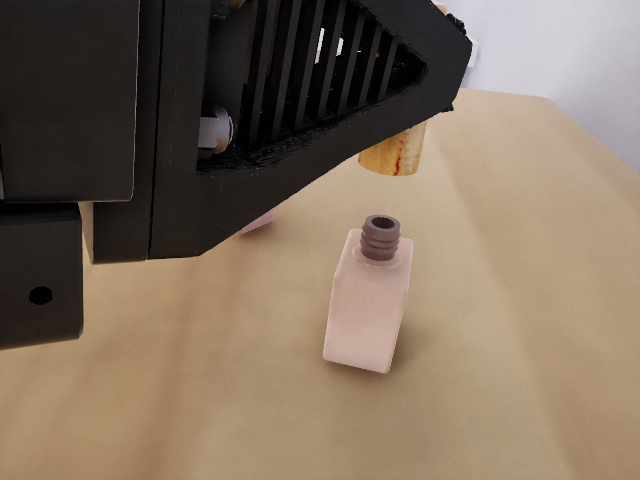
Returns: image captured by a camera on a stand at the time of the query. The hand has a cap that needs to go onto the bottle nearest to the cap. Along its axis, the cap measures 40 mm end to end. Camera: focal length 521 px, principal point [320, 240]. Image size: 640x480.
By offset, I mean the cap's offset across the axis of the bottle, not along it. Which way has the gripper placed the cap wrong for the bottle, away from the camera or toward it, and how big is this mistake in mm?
Toward the camera, 1.3 mm.
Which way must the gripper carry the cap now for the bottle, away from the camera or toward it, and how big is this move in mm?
Away from the camera, 1.3 mm.
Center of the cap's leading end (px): [387, 163]
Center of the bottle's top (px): [383, 222]
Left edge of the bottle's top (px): [365, 219]
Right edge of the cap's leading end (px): [418, 168]
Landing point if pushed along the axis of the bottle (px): [377, 223]
